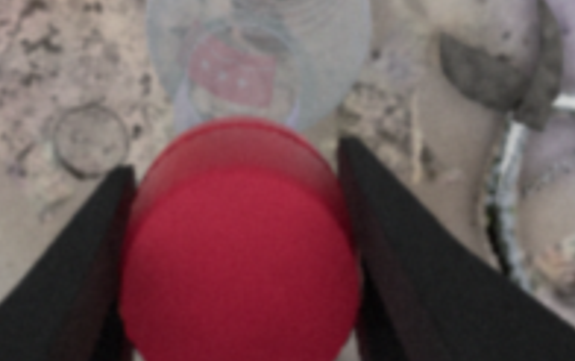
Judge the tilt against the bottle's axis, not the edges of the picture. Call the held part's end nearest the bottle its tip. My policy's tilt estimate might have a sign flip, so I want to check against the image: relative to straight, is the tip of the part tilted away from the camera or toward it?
The tip is tilted away from the camera.

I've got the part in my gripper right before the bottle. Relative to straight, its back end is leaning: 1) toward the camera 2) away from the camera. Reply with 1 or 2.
1

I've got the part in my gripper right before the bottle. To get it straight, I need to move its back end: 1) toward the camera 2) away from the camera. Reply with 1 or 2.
2

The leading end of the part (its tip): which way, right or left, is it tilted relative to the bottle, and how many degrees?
Left, 4.6°

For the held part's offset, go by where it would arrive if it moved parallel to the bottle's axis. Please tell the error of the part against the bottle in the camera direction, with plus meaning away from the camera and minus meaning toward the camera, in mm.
-1.3 mm

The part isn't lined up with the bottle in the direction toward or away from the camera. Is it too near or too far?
Too near

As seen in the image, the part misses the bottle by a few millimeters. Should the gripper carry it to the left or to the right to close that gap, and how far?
To the left, 4.3 mm
